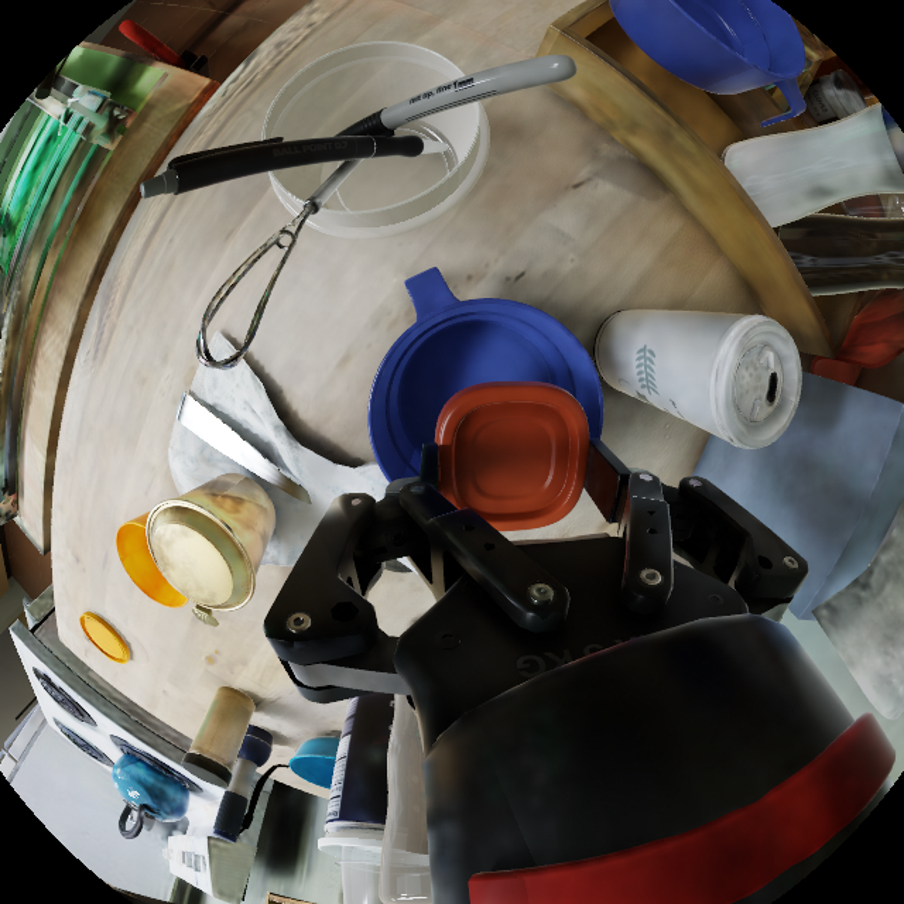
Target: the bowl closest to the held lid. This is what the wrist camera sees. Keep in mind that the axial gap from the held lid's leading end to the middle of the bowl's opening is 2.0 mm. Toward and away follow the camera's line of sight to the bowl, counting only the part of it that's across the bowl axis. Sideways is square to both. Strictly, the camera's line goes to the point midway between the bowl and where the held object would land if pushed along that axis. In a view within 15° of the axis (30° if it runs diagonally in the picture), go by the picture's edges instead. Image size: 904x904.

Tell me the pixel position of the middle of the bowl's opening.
(490, 423)
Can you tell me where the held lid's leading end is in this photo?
(511, 457)
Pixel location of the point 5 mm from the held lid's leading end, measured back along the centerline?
(514, 461)
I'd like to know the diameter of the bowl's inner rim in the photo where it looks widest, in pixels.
229 px
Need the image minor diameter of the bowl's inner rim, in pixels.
218 px
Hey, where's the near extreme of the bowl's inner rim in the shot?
(433, 316)
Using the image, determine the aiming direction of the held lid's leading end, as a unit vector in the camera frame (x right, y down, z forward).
[-0.04, -0.33, 0.94]
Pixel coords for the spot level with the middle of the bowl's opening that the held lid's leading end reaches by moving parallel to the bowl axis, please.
(511, 455)
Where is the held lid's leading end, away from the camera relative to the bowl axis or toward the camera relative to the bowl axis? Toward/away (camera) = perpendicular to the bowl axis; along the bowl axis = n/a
Away
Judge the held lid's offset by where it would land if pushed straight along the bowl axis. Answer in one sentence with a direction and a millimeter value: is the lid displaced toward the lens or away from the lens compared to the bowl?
It is displaced 18 mm away from the lens.
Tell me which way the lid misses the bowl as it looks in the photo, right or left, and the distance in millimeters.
Right, 2 millimeters
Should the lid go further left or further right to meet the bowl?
left
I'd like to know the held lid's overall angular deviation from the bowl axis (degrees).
1 degree
